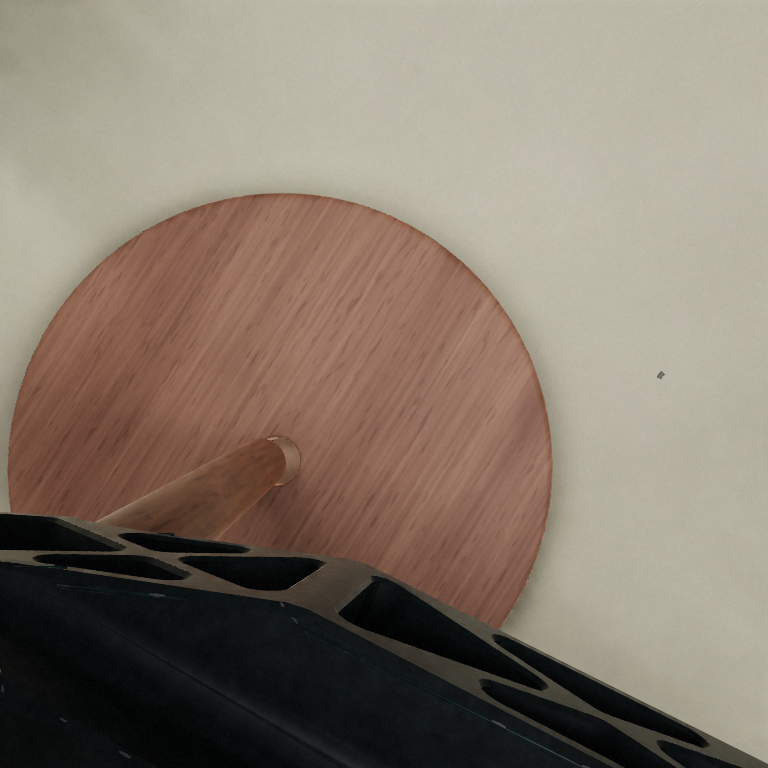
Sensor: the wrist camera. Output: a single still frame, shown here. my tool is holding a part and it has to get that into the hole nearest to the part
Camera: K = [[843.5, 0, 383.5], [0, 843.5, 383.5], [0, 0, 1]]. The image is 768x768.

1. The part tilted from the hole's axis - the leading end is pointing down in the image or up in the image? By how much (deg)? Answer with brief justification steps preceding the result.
Leading end at (261, 462)
50 mm back along its center line: (213, 498)
If it were straight, that would be at (210, 467)
The difference has a component of 30.8 px down in the image
At about 5.57 px/mm, that's 30.8 / 5.57 = 5.5 mm
Its back end leans asin(5.5 / 50) = 6° that way, so its leading end points up in the image
Final answer: up, 6°

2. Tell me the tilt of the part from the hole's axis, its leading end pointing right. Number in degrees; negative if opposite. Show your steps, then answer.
Leading end at (261, 462)
50 mm back along its center line: (213, 498)
If it were straight, that would be at (210, 467)
The difference has a component of 3.3 px right
At about 5.49 px/mm, that's 3.3 / 5.49 = 0.6 mm
Its back end leans asin(0.6 / 50) = 1° that way, so its leading end points left
Final answer: -1

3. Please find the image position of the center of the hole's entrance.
(275, 461)

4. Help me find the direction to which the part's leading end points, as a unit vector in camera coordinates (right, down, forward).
[0.03, -0.03, 1.00]

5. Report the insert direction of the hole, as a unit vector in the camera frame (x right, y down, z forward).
[0.04, 0.08, 1.00]

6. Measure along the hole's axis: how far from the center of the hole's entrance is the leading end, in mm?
Hard to tell from nearly end-on: roughly 7 to 30 mm. A side view would settle it.

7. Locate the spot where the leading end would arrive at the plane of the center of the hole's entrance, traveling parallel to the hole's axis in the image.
(275, 461)
